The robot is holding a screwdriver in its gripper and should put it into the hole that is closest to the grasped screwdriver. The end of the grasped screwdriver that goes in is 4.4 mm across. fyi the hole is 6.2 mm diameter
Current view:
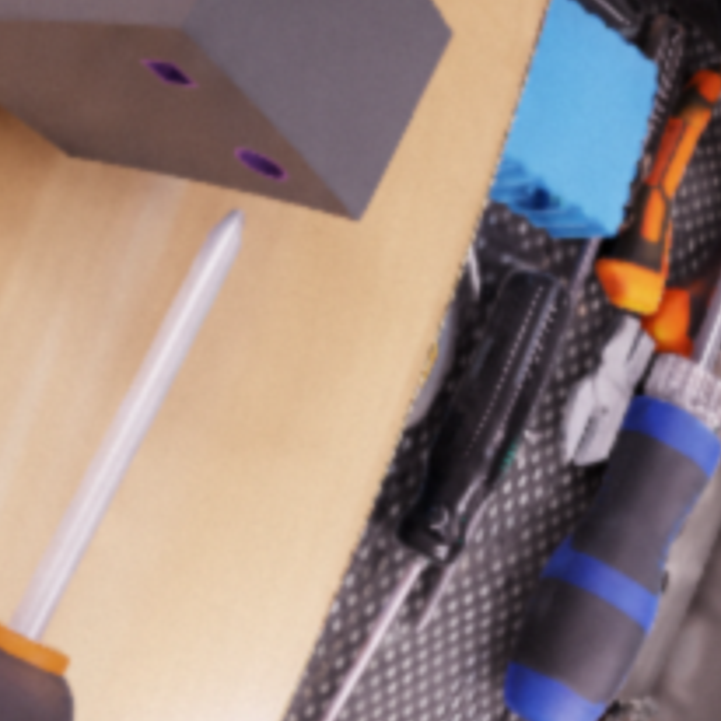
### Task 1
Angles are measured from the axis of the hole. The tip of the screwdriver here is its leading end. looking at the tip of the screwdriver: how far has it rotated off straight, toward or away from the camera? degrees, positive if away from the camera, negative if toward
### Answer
+5°
